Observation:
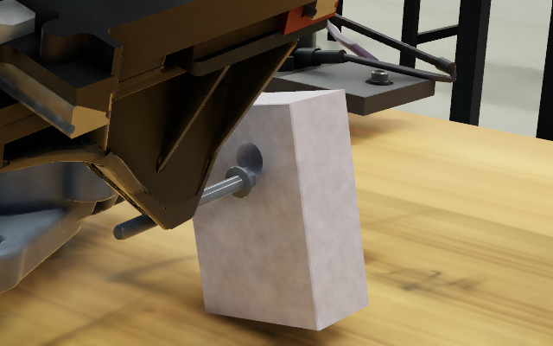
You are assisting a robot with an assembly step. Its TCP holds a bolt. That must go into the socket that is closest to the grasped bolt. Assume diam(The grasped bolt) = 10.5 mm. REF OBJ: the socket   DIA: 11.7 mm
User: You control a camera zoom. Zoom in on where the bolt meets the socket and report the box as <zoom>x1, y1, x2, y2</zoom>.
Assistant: <zoom>160, 130, 290, 260</zoom>
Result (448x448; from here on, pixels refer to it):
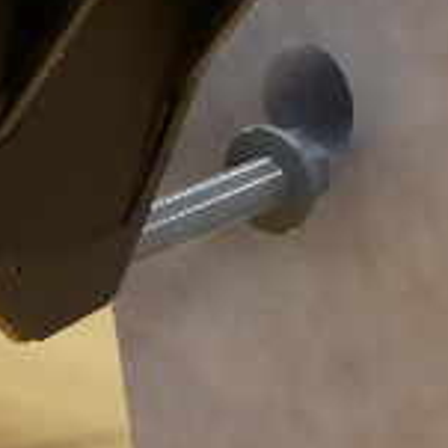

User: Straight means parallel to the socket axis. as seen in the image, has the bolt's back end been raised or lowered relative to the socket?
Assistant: it's been lowered.

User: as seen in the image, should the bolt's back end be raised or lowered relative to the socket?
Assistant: it should be raised.

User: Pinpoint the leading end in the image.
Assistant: x=306, y=164

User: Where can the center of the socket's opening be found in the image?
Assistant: x=307, y=101

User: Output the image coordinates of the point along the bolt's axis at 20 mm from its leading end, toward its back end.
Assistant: x=170, y=222

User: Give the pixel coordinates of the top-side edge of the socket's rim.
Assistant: x=289, y=43

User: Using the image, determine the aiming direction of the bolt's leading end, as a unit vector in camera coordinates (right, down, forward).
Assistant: [0.60, -0.26, 0.76]

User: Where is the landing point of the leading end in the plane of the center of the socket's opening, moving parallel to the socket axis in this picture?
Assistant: x=326, y=158

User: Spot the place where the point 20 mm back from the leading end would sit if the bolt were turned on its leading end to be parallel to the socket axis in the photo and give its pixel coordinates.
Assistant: x=157, y=211

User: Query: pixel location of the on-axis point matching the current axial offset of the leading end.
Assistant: x=287, y=108
